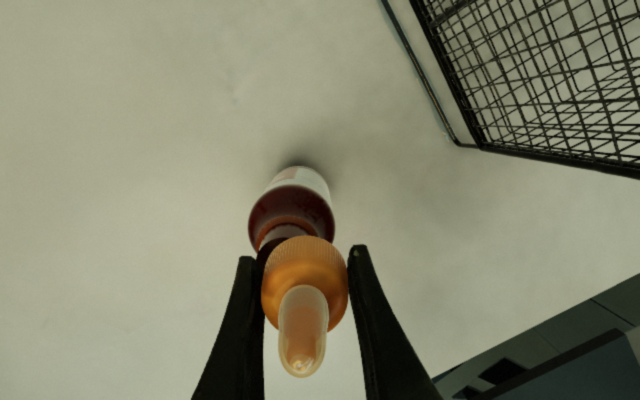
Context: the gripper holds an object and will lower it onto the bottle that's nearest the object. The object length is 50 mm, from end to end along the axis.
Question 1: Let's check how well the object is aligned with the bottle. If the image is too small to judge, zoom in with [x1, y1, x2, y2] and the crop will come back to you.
[210, 210, 400, 400]
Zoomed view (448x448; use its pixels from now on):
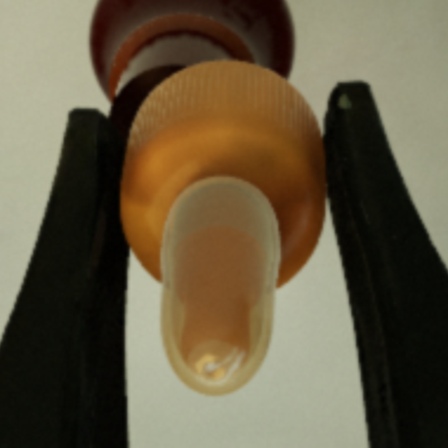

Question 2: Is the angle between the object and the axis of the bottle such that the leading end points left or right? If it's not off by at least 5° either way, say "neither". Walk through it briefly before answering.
Leading end at [226, 150]
30 mm back along its center line: [220, 256]
If it were straight, that would be at [219, 254]
The difference has a component of 1.5 px right
At about 7.71 px/mm, that's 1.5 / 7.71 = 0.2 mm
Its back end leans asin(0.2 / 30) = 0° that way
Final answer: neither
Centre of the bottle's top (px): [176, 129]
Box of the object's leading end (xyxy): [129, 59, 321, 234]
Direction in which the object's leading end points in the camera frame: [-0.02, -0.23, 0.97]
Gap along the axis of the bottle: 6.9 mm
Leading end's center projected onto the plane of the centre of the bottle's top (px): [227, 132]
